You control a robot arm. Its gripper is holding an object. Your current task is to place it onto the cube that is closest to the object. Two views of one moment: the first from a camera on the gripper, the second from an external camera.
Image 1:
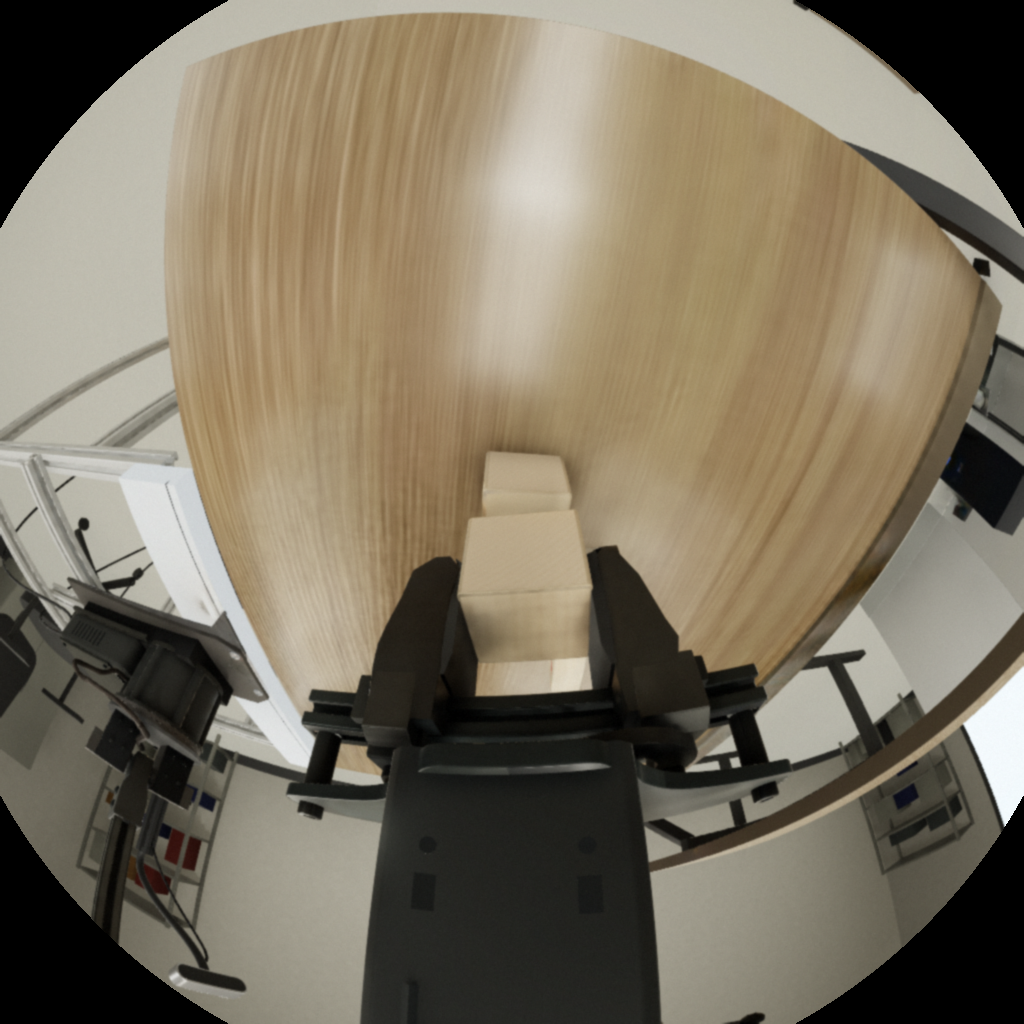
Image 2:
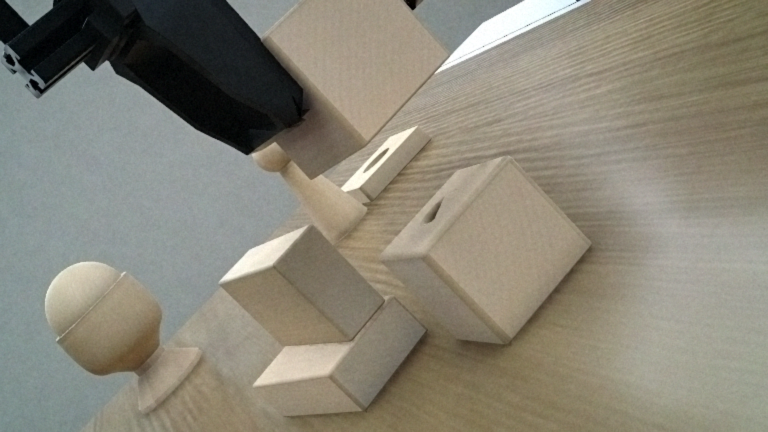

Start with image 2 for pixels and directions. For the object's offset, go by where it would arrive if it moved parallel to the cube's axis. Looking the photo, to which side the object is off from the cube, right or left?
Right
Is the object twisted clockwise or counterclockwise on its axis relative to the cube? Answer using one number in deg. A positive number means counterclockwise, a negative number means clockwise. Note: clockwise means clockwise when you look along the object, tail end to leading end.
10
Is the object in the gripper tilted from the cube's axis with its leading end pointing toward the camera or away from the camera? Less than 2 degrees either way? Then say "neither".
neither
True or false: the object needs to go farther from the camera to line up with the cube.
True
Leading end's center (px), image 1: (527, 553)
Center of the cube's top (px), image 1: (524, 526)
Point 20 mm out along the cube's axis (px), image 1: (527, 563)
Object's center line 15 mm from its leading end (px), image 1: (528, 589)
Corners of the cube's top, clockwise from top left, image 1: (482, 489), (573, 494), (561, 557), (480, 554)
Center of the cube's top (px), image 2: (439, 207)
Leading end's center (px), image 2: (379, 119)
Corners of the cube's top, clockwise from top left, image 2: (457, 167), (509, 152), (418, 253), (375, 258)
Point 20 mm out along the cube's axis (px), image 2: (380, 145)
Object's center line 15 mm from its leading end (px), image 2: (332, 69)
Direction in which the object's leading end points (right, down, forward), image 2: [0.68, 0.71, 0.17]
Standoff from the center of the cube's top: 25.2 mm
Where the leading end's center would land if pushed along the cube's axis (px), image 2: (457, 201)
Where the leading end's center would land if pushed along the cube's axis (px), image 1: (524, 505)
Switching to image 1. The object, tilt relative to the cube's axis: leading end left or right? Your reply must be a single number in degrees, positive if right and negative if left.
1
